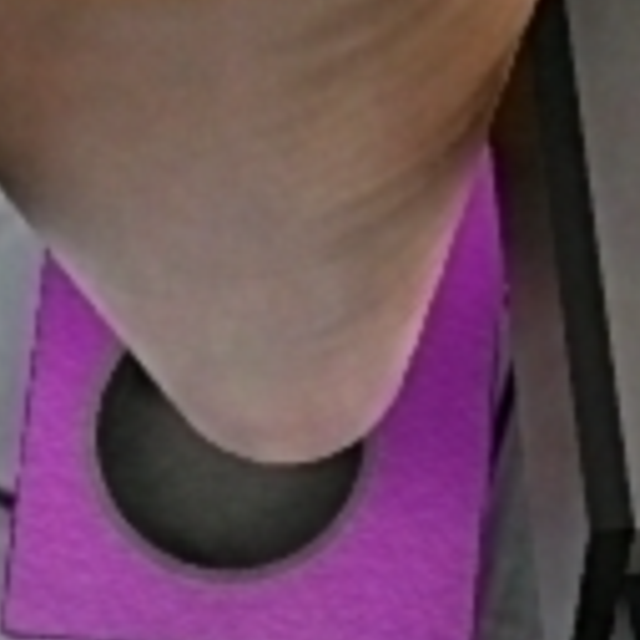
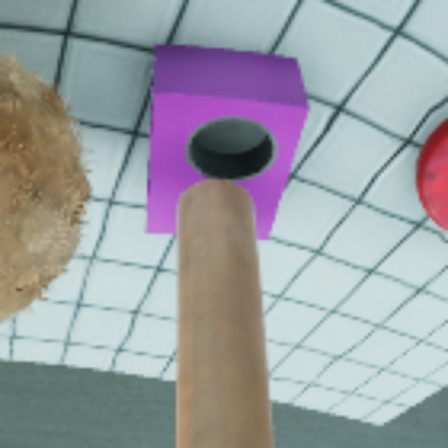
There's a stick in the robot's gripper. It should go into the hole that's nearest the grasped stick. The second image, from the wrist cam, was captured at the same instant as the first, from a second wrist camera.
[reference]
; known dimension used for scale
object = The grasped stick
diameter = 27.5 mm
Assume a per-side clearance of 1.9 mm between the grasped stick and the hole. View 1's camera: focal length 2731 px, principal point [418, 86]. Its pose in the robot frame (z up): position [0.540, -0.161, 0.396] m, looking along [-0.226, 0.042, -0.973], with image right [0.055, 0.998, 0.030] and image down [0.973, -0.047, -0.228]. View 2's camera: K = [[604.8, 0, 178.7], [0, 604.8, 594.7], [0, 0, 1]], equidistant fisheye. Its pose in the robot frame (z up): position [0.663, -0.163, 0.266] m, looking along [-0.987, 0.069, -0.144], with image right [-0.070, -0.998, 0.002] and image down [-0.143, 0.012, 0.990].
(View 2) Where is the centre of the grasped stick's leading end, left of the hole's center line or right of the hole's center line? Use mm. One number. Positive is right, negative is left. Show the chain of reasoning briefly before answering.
Leading end at [215, 204], hole at [231, 150]
Gap along the axis ≈ 23.6 mm
Pushed straight in, it lands at [213, 164]
Its miss has a component of 19.1 px left
Scale that way ≈ 2.65 px/mm
Offset = 19.1 / 2.65 = 7.2 mm
=> -7.2

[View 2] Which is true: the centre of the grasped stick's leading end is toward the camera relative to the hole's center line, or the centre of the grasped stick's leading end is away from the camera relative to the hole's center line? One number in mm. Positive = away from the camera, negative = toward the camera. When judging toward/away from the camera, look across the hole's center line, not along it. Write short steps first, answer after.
Leading end at [215, 204], hole at [231, 150]
Gap along the axis ≈ 23.6 mm
Pushed straight in, it lands at [213, 164]
Its miss has a component of 13.6 px away from the camera
Scale that way ≈ 1.86 px/mm
Offset = 13.6 / 1.86 = 7.3 mm
=> 7.3

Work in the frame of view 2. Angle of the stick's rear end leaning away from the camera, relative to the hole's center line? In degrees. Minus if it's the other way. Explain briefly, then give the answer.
Leading end at [215, 204]
50 mm back along its center line: [220, 306]
If it were straight, that would be at [220, 311]
The difference has a component of 4.2 px toward the camera
At about 1.75 px/mm, that's 4.2 / 1.75 = 2.4 mm
Its rear end leans asin(2.4 / 50) = 3° that way, so its leading end points away from the camera
=> -3

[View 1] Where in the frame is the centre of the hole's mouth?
[230, 432]

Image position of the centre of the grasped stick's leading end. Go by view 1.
[283, 336]

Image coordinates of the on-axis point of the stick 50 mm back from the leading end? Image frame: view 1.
[275, 285]

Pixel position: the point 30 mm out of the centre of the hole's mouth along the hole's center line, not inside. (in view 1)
[220, 402]

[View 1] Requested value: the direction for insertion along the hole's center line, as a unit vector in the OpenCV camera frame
[-0.03, 0.23, 0.97]

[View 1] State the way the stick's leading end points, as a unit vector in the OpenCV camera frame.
[-0.03, 0.18, 0.98]

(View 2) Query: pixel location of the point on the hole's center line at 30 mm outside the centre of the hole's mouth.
[235, 202]

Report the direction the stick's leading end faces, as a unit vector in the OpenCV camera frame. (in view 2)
[0.00, -0.98, 0.19]

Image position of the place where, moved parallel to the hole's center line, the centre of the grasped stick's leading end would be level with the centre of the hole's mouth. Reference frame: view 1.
[287, 364]

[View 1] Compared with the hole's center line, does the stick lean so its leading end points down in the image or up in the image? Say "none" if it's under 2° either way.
Up

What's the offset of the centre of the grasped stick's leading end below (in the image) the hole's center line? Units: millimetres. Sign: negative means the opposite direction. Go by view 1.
-7.9

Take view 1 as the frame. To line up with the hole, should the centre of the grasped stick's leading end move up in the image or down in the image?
Down
